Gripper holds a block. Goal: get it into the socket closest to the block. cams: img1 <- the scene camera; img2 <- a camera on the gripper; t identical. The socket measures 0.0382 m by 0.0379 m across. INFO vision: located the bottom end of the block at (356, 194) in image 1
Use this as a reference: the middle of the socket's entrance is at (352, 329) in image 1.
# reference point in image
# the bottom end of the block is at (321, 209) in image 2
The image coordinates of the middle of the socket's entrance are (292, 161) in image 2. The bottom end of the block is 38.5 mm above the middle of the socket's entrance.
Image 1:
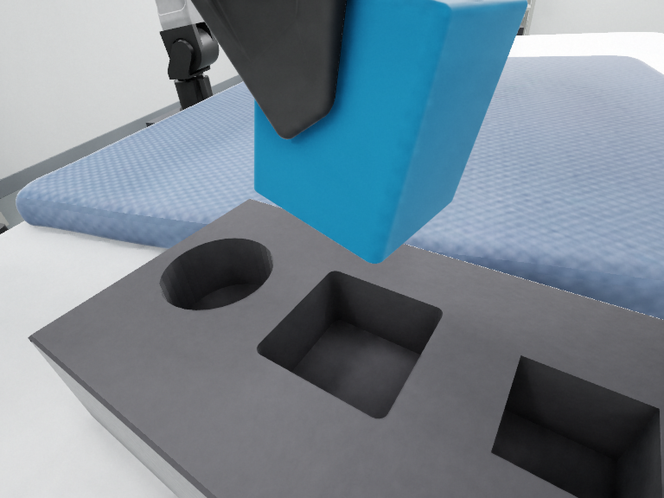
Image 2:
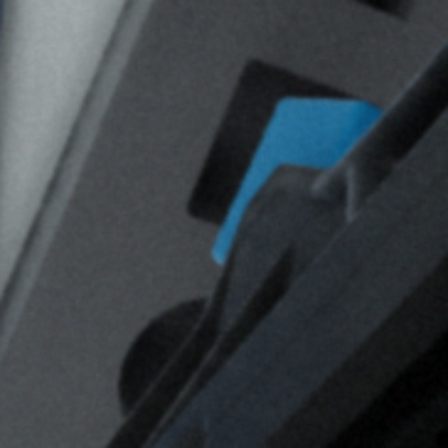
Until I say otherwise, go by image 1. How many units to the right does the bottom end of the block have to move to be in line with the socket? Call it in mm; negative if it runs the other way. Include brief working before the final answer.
Leading end at (356, 194), socket at (352, 329)
Gap along the axis ≈ 38.5 mm
Pushed straight in, it lands at (360, 317)
Its miss has a component of 9.2 px to the right
Scale that way ≈ 3.65 px/mm
Offset = 9.2 / 3.65 = 2.5 mm
So: -2.5
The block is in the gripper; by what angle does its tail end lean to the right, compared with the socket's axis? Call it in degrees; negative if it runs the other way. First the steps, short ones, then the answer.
Leading end at (356, 194)
30 mm back along its center line: (387, 42)
If it were straight, that would be at (351, 37)
The difference has a component of 34.9 px to the right
At about 5.97 px/mm, that's 34.9 / 5.97 = 5.8 mm
Its tail end leans asin(5.8 / 30) = 11° that way, so its leading end points to the left
So: 11
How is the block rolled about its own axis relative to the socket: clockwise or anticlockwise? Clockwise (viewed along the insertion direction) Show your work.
Across its leading end, its midline runs from (302, 164) to (420, 229)
Matched to the socket, that would run from (297, 167) to (424, 225)
So it's rolled about 6° clockwise
So: clockwise
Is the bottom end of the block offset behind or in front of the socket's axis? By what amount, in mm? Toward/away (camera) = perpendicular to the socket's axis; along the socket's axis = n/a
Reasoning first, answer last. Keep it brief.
Image 1: leading end at (356, 194), socket at (352, 329)
Image 2: leading end at (321, 209), socket at (292, 161)
Let g be the gap along the axis, d the offset away from image 1's camera, and s the offset to the right in image 1
s ≈ 2.5 mm
In image 1 it looks 28.8 mm out along the axis: 0.67 g + 0.75 d - 0.01 s = 28.8
In image 2 it looks 10.2 mm out along the axis: 0.37 g - 0.5 d - 0.78 s = 10.2
Solving: g = 38.4 mm, d = 4.1 mm
So: behind, 4.1 mm
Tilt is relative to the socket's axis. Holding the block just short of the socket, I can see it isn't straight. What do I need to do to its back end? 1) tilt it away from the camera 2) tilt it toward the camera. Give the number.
1
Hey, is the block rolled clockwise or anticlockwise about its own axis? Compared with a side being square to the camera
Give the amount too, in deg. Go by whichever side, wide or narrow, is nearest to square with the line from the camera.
clockwise, 30°
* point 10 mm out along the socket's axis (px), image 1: (350, 302)
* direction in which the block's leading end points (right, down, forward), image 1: [-0.13, 0.74, 0.66]
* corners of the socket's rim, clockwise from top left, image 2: (248, 55), (394, 111), (333, 262), (183, 213)
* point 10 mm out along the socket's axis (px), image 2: (303, 173)
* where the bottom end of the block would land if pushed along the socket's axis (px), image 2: (272, 155)
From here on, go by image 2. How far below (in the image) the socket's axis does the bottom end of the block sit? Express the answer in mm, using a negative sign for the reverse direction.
-1.8
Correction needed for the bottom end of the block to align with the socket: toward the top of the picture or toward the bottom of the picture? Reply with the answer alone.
down
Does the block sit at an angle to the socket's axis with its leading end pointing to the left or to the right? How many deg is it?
left, 3°
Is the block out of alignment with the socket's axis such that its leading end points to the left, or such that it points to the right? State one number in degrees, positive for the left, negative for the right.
3
